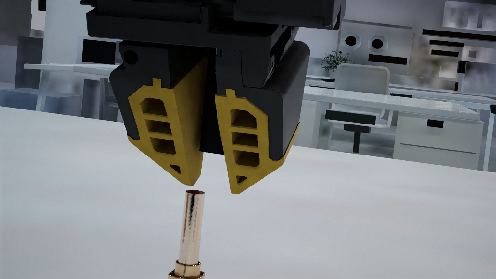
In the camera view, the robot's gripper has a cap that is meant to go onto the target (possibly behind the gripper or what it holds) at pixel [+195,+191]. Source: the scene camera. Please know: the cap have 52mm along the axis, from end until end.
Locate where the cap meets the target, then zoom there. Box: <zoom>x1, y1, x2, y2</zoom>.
<zoom>150, 110, 250, 210</zoom>
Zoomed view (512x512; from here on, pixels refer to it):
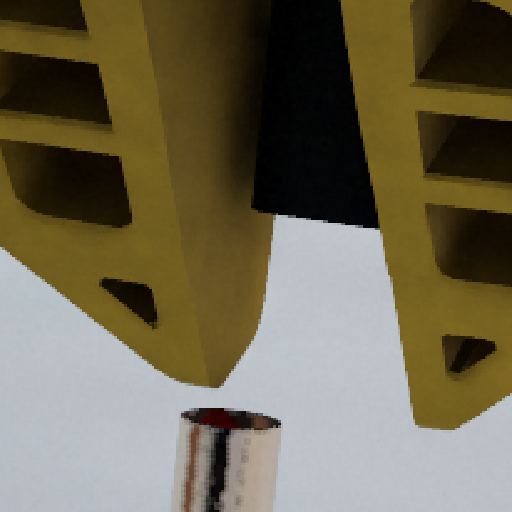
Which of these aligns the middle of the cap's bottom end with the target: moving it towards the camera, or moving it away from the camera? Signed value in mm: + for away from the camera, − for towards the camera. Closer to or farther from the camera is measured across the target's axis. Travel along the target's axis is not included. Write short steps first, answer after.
Lower end at (349, 212), target at (231, 418)
Gap along the axis ≈ 19.9 mm
Pushed straight on, it lands at (326, 433)
Its miss has a component of 5.5 px towards the camera
Scale that way ≈ 2.23 px/mm
Offset = 5.5 / 2.23 = 2.5 mm
Final answer: 2.5
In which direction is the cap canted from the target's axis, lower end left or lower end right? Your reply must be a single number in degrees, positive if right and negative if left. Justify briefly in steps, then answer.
Lower end at (349, 212)
10 mm back along its center line: (360, 100)
If it were straight, that would be at (360, 100)
The difference has a component of 0.4 px left
At about 11.43 px/mm, that's 0.4 / 11.43 = 0.0 mm
Its back end leans asin(0.0 / 10) = 0° that way
Final answer: 0
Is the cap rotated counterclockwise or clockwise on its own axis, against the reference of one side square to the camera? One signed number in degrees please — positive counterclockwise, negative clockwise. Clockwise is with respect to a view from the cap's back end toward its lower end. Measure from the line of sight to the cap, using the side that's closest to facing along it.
-17
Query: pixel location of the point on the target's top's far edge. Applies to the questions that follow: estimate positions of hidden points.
(233, 408)
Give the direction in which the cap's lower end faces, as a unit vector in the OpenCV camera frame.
[-0.10, 0.99, 0.12]
